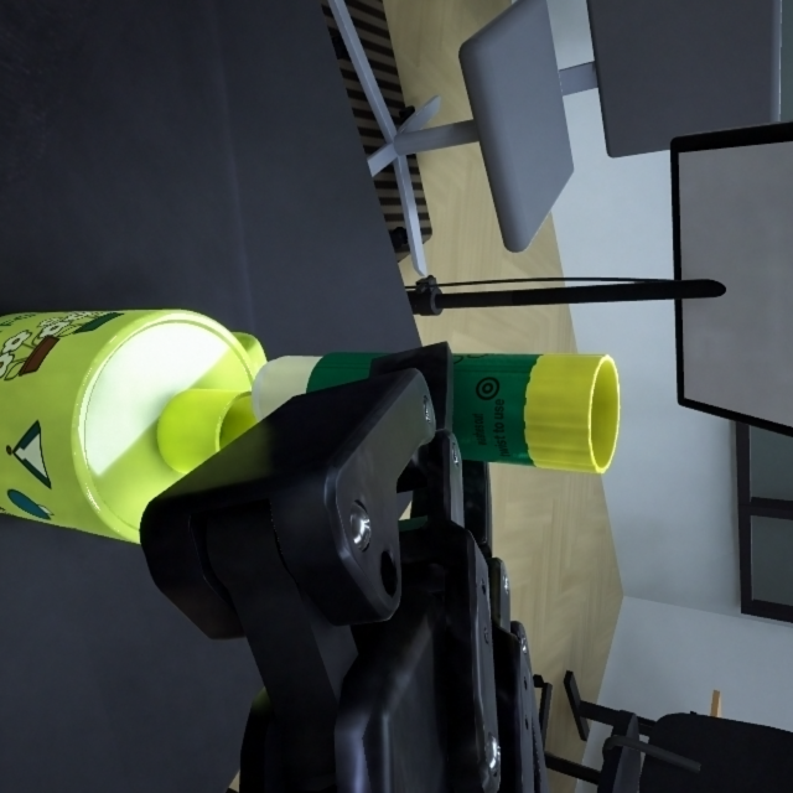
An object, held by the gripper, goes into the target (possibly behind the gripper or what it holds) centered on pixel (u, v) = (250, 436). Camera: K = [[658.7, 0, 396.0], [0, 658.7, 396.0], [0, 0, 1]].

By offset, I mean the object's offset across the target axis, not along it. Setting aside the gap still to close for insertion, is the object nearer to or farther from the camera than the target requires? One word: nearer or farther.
farther
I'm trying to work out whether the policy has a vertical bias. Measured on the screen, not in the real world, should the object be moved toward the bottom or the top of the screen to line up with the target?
Bottom
